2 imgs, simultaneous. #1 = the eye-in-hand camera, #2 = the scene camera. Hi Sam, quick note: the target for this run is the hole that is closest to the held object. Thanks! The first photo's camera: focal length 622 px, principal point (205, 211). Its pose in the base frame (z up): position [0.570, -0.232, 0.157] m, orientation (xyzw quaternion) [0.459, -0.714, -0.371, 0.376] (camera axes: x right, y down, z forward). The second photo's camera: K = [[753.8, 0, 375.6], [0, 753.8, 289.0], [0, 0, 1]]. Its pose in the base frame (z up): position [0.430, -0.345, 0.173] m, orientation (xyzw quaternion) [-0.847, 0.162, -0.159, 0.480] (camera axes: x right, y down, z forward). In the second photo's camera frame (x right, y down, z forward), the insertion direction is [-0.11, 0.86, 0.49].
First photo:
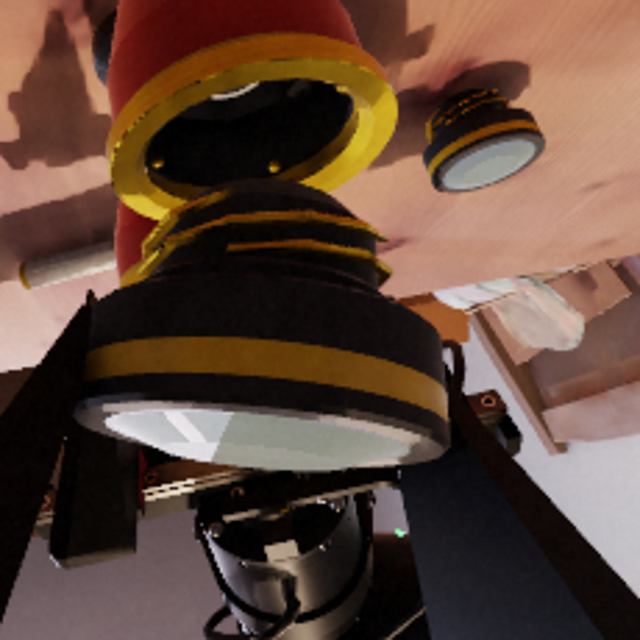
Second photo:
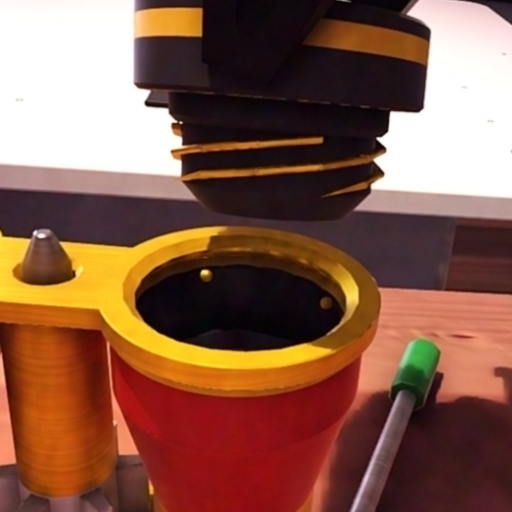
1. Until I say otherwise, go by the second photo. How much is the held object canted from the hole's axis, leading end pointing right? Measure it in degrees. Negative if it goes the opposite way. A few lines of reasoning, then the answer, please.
Leading end at (276, 210)
20 mm back along its center line: (281, 101)
If it were straight, that would be at (281, 106)
The difference has a component of 0.6 px right
At about 5.63 px/mm, that's 0.6 / 5.63 = 0.1 mm
Its tail end leans asin(0.1 / 20) = 0° that way
Answer: 0
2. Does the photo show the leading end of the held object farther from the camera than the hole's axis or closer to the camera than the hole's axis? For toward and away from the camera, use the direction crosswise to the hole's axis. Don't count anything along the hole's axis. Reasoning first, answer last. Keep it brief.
The second photo: leading end at (276, 210), hole at (243, 285)
The first photo: leading end at (266, 219), hole at (254, 158)
Let g be the gap along the axis, d the offset away from the second photo's camera, and s the offset to the right in the second photo
s ≈ 5.5 mm
In the second photo it looks 14.4 mm out along the axis: 0.87 g + 0.5 d - 0.01 s = 14.4
In the first photo it looks -0.8 mm across the axis (right is positive): -0.97 d + 0.23 s = -0.8
Solving: g = 15.4 mm, d = 2.1 mm
Answer: farther
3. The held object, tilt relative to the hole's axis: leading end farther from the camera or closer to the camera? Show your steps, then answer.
If it were straight, the held object would be seen about 66° from end-on
It's seen about 83° from end-on
Its tail end leans 83 - 66 = 17° farther from the camera, so its leading end points closer to the camera
Answer: closer
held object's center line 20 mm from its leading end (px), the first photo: (259, 336)
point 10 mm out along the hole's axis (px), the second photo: (245, 239)
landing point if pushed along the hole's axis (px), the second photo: (272, 281)
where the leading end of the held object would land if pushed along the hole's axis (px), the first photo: (245, 143)
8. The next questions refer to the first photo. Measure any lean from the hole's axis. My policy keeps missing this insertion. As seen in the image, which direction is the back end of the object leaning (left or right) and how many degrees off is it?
Left, 16 degrees
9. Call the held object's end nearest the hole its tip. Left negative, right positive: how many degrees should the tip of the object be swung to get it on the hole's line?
-16°
